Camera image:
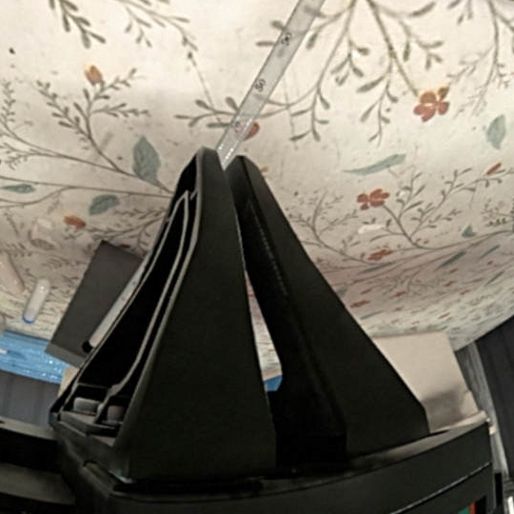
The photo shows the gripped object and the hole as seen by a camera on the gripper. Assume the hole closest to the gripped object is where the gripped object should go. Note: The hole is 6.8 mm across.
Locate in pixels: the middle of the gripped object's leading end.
(93, 343)
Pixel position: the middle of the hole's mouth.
(88, 347)
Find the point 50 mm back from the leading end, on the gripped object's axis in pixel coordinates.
(125, 300)
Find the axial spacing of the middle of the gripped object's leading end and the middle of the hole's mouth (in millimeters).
0.2 mm
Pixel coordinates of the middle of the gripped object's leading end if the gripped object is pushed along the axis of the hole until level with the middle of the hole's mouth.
(93, 343)
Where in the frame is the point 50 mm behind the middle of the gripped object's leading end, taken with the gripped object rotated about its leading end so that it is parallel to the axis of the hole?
(121, 318)
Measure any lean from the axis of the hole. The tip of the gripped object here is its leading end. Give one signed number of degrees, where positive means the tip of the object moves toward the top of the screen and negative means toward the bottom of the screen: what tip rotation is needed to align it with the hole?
9
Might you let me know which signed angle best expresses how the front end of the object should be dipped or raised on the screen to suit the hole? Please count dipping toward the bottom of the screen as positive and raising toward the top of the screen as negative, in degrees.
-9°
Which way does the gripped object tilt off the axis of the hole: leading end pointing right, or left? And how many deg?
Left, 1 degree
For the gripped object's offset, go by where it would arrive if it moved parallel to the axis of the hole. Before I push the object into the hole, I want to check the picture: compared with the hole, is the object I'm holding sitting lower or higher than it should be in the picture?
higher
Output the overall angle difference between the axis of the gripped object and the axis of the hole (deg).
9 degrees
